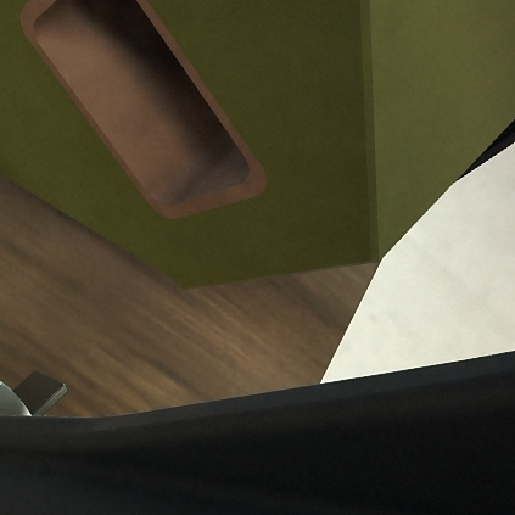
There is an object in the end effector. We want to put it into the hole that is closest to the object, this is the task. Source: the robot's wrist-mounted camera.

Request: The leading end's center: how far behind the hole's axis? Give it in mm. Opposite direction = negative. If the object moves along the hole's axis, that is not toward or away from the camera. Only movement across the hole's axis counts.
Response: -14.2

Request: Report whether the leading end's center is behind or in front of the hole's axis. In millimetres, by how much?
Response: 14.2 mm in front

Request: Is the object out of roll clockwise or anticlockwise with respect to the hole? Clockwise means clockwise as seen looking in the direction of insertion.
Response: Clockwise

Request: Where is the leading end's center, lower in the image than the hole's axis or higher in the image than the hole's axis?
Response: Lower

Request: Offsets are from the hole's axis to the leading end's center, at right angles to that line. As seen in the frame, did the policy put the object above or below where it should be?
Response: Below

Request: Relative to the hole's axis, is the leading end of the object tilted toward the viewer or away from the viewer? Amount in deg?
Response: 1° toward

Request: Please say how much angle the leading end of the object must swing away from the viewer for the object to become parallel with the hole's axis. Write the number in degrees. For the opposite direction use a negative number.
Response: 1

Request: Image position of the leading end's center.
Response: [71, 413]

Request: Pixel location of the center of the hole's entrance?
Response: [135, 97]

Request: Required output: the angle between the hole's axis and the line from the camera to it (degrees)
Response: 54

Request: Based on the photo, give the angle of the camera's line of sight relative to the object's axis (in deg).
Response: 72

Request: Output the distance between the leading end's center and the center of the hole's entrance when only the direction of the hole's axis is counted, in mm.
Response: 49.4

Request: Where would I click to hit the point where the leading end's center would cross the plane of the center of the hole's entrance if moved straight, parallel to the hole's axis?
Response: [309, 180]
